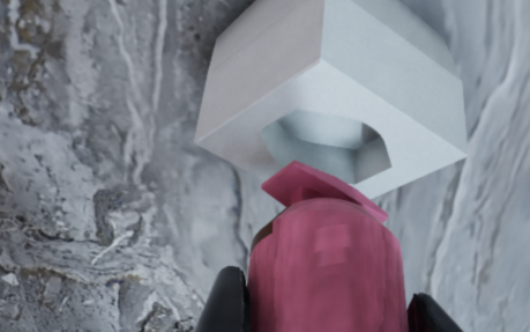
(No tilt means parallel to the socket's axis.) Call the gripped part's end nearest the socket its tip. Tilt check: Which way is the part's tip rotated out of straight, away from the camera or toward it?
The tip is rotated 7.4° away from the camera.
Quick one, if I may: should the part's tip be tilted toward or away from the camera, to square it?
Toward
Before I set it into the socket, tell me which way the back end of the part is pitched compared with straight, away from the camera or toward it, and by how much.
Toward the camera by 7.4°
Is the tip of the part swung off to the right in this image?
No.
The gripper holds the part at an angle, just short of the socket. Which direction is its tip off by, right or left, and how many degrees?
Left, 2.6 degrees
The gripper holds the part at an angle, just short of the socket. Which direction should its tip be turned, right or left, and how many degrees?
Right, 2.6 degrees
